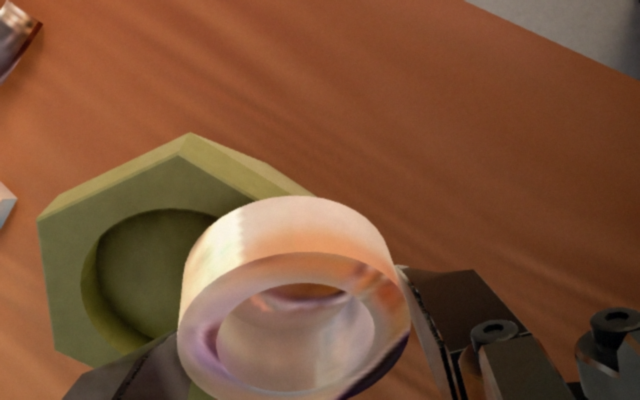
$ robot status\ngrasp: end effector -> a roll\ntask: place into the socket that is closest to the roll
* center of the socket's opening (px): [181, 297]
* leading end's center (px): [289, 281]
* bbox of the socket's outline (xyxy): [80, 208, 280, 374]
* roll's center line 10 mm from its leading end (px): [293, 311]
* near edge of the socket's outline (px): [195, 210]
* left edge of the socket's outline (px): [80, 279]
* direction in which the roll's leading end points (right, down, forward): [-0.13, -0.57, 0.81]
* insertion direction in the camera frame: [-0.02, -0.42, 0.91]
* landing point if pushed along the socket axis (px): [290, 266]
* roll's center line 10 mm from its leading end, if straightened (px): [288, 305]
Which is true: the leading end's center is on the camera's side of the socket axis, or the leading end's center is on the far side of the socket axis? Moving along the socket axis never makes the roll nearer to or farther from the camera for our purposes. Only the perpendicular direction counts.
camera's side
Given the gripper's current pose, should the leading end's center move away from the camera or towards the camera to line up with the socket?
away
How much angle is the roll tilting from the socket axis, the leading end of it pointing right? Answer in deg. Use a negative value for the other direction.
-8
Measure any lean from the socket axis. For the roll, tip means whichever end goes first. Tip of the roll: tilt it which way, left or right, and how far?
8° to the right
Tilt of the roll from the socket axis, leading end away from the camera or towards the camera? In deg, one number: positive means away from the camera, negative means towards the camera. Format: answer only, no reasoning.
-8
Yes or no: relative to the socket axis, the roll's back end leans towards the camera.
no
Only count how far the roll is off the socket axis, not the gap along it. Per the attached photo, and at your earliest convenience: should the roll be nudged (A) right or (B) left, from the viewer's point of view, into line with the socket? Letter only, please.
B
